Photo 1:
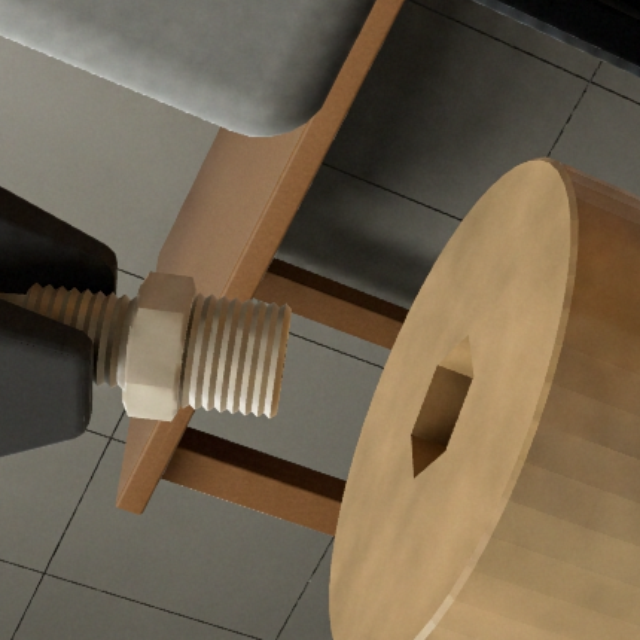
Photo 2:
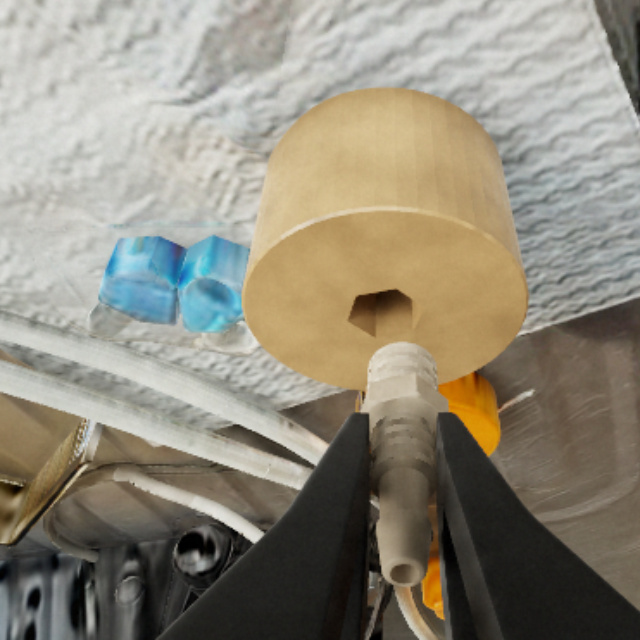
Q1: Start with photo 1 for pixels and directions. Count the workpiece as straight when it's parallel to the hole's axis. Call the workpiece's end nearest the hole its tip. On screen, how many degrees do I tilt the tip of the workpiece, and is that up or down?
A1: 13°, down
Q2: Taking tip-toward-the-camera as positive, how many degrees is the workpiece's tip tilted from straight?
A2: 12 degrees
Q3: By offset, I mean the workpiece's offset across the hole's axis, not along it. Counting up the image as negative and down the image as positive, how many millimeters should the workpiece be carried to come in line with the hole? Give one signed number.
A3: -1 mm
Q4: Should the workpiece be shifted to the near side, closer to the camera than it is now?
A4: Yes
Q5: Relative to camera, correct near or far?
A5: Near
